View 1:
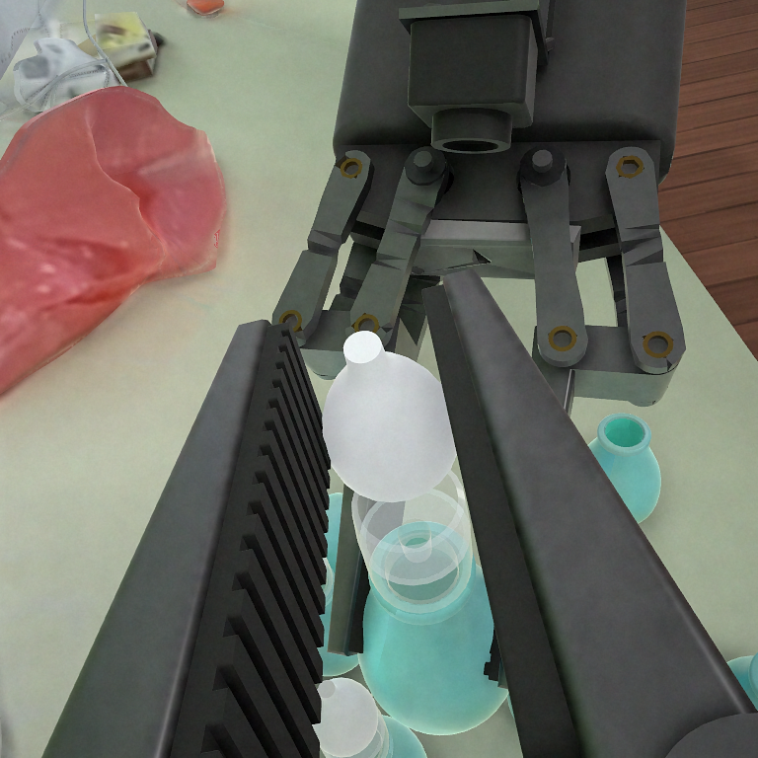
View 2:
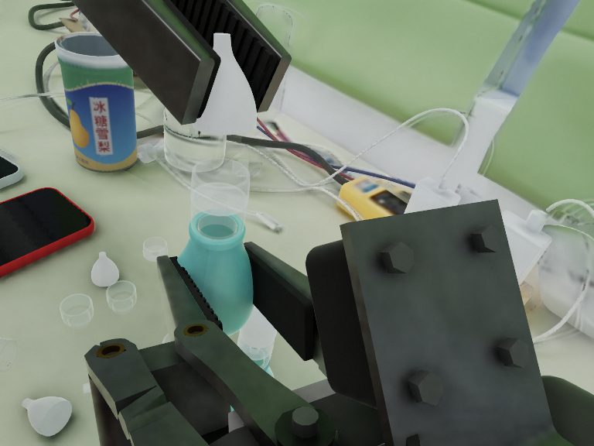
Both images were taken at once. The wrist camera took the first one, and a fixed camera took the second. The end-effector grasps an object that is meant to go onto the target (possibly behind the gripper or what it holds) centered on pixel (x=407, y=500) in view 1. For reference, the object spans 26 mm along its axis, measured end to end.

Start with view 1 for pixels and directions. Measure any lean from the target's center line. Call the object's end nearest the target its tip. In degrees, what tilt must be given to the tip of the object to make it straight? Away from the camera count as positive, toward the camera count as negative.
-12°

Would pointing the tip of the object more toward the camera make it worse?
No

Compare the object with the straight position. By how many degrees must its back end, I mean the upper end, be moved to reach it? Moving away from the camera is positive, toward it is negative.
+12°

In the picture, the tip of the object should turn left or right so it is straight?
left
